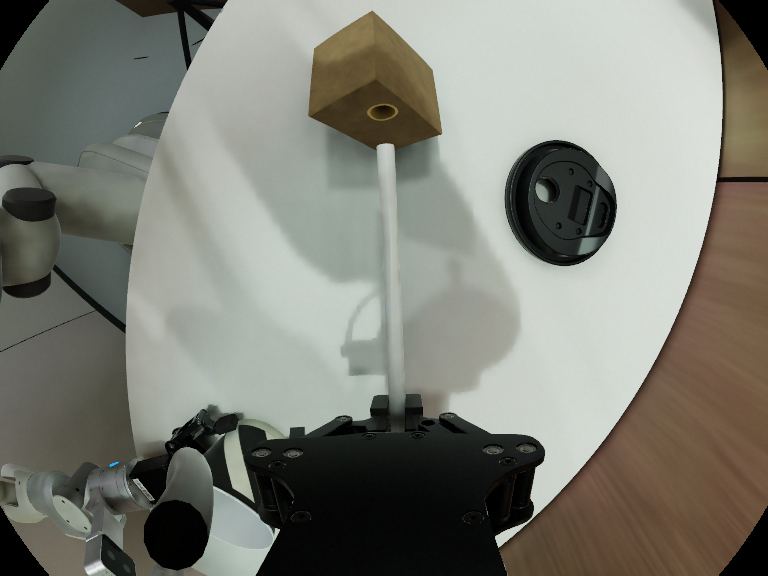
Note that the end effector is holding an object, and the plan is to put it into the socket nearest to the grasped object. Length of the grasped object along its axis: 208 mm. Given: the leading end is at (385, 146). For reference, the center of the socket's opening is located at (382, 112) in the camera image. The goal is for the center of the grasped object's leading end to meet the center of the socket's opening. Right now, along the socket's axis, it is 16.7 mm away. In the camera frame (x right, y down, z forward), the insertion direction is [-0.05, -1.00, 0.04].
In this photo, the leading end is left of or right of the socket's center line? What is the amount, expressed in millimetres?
right, 0.4 mm
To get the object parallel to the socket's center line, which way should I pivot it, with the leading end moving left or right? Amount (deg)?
right, 0.1 degrees
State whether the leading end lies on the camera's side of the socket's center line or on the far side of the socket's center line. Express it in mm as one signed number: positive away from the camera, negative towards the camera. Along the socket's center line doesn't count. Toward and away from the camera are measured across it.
3.5
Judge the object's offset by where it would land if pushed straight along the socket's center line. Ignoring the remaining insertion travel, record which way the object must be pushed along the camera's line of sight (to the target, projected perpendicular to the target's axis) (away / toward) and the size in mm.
Toward, 3.5 mm
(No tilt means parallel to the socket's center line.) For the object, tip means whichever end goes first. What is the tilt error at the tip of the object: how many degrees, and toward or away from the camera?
7.8° toward the camera
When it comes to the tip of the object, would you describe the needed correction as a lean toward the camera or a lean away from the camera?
Away
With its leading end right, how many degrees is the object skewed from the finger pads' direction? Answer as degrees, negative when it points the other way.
0.2
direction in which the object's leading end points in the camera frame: [-0.05, -0.99, -0.10]
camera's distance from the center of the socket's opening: 14.7 cm
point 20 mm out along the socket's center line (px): (384, 149)
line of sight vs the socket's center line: 55.0 degrees
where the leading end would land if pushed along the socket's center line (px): (383, 116)
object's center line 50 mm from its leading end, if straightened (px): (391, 255)
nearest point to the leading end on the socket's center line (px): (384, 142)
